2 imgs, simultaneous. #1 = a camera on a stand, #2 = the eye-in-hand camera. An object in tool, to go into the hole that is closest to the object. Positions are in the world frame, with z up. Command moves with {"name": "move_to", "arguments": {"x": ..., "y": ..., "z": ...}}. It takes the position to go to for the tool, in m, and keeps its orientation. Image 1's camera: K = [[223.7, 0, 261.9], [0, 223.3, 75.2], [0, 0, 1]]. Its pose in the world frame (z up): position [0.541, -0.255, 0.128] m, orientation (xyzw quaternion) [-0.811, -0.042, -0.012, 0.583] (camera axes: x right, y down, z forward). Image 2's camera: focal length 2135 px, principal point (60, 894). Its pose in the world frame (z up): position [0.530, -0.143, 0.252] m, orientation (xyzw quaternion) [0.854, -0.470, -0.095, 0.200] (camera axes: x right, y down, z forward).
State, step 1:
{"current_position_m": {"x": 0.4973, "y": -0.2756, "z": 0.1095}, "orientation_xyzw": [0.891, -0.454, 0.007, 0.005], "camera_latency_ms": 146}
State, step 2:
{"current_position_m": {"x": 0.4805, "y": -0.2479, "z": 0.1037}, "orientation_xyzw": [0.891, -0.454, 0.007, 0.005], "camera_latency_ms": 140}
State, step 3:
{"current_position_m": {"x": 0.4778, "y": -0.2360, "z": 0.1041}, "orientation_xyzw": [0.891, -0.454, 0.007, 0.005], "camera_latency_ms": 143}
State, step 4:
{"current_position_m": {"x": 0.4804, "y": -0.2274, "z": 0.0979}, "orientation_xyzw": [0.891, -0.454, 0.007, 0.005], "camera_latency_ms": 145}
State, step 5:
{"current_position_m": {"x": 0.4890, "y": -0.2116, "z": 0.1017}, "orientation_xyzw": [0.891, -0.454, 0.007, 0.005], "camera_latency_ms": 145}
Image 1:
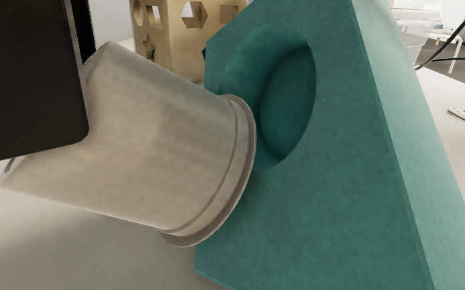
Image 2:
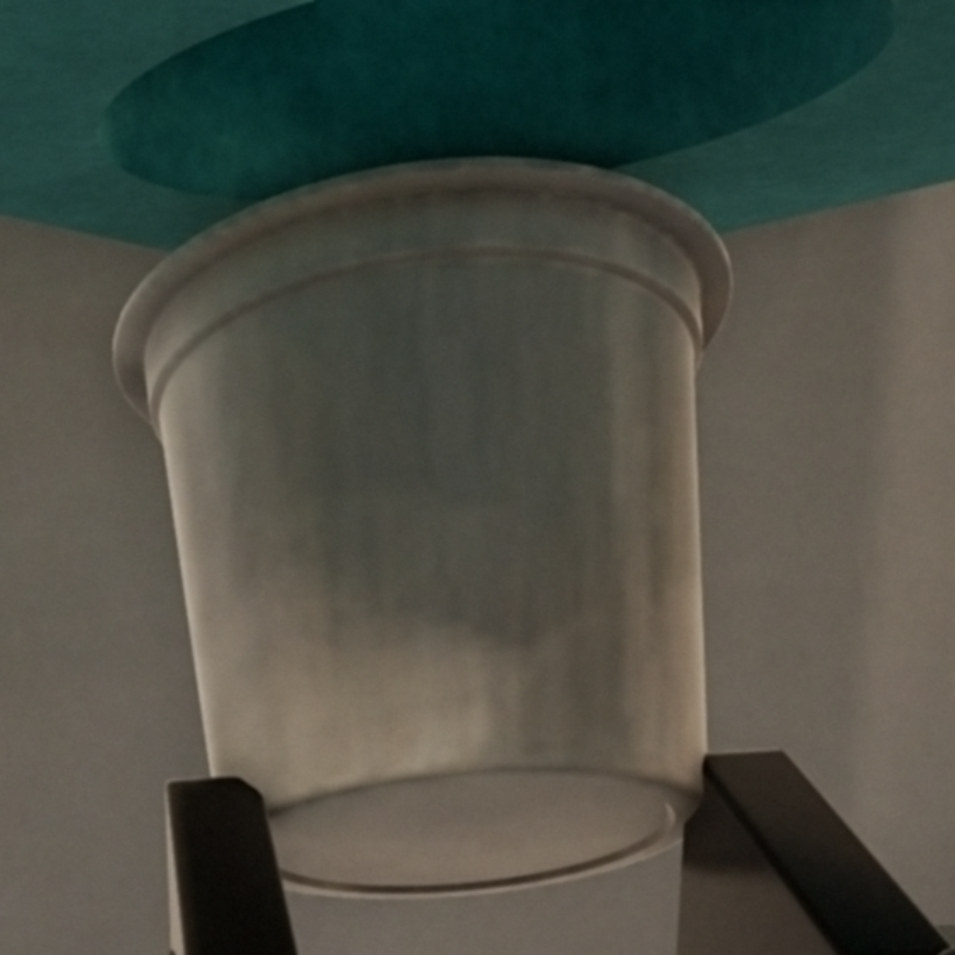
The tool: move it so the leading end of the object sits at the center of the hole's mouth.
{"name": "move_to", "arguments": {"x": 0.5058, "y": -0.2000, "z": 0.1239}}
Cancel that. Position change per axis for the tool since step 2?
{"x": 0.0085, "y": 0.0363, "z": -0.0020}
